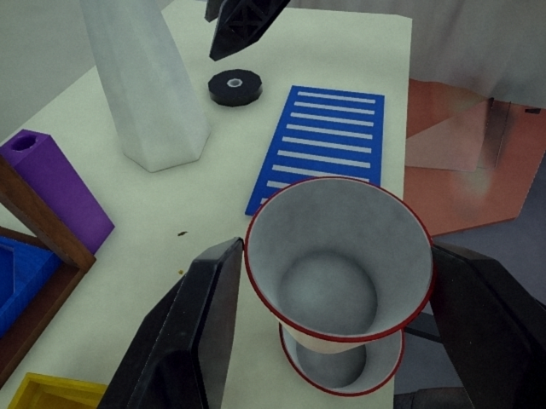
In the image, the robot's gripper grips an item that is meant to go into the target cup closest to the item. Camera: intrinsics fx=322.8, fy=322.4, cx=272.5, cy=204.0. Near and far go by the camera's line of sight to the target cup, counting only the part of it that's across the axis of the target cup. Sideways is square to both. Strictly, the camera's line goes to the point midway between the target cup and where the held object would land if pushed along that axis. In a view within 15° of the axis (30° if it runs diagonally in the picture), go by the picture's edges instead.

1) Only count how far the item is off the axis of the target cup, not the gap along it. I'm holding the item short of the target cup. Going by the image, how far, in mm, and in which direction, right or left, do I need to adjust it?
8 mm, right
